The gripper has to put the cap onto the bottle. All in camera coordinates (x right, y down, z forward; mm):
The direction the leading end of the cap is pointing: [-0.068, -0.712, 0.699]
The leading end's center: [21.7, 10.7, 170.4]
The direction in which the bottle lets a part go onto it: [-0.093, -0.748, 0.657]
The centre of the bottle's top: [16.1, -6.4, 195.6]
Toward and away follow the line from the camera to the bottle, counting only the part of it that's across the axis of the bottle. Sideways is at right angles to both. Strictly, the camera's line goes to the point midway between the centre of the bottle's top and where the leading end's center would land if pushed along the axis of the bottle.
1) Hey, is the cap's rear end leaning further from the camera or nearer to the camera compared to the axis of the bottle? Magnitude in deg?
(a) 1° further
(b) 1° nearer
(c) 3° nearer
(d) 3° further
c
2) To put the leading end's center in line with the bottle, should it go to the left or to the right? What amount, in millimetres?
left, 4.3 mm
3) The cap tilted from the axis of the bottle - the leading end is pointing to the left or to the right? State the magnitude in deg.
right, 1°
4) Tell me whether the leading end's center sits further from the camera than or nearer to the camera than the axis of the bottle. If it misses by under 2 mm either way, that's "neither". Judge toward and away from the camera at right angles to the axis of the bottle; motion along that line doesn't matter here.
nearer
